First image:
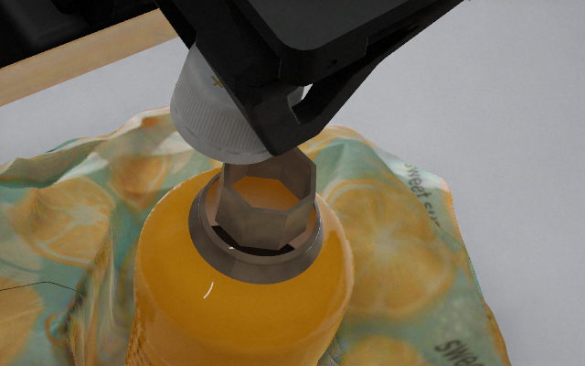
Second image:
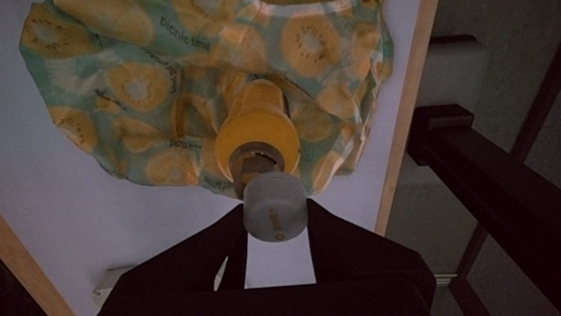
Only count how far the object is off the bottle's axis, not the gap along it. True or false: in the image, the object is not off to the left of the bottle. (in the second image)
True
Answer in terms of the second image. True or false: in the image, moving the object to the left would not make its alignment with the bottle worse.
True
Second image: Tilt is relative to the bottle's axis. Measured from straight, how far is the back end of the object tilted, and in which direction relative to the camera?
7°, away from the camera
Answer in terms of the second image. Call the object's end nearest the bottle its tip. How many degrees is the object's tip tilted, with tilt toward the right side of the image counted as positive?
-2°
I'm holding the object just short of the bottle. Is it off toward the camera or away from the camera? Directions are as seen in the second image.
It's off toward the camera.
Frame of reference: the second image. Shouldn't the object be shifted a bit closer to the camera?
No
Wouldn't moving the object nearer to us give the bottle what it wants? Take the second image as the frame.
No
